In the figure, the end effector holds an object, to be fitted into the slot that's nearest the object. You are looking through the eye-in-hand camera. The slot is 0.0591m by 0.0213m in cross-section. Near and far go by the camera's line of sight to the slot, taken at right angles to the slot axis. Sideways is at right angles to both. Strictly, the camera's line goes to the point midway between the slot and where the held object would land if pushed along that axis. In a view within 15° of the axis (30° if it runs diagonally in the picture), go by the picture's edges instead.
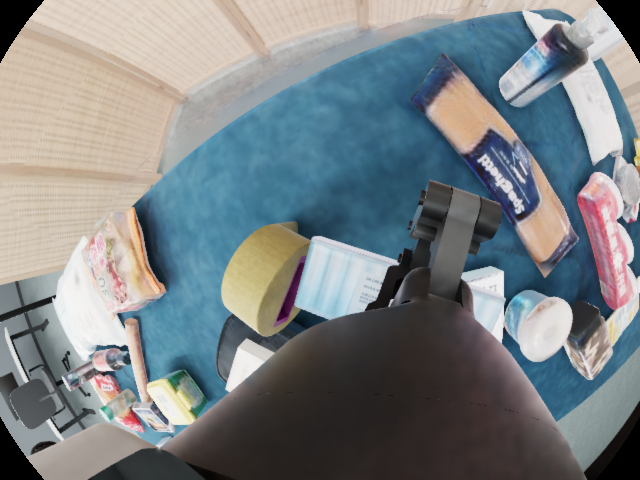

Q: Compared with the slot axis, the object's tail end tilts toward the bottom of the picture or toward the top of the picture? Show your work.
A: Leading end at (305, 270)
50 mm back along its center line: (369, 293)
If it were straight, that would be at (365, 303)
The difference has a component of 11.2 px toward the top of the picture
At about 1.44 px/mm, that's 11.2 / 1.44 = 7.8 mm
Its tail end leans asin(7.8 / 50) = 9° that way, so its leading end points toward the bottom of the picture
Final answer: up
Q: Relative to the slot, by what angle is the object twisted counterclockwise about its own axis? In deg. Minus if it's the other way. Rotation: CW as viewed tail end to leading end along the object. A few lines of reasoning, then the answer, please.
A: Across its leading end, its midline runs from (296, 302) to (314, 235)
Matched to the slot, that would run from (296, 302) to (315, 235)
So it's rolled about 1° counterclockwise
Final answer: 1
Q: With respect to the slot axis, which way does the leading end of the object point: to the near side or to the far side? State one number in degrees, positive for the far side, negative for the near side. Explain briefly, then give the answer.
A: If it were straight, the object would be seen about 69° from end-on
It's seen about 73° from end-on
Its tail end leans 73 - 69 = 4° to the far side, so its leading end points to the near side
Final answer: -4
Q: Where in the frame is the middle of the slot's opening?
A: (293, 291)
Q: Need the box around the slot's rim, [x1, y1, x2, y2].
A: [276, 261, 311, 322]
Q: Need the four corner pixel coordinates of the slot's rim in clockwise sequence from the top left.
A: (299, 263), (311, 261), (288, 316), (276, 322)
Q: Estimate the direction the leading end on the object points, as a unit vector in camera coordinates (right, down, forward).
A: [-0.91, -0.30, 0.28]
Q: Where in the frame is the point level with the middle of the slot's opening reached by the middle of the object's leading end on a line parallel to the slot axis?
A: (291, 262)
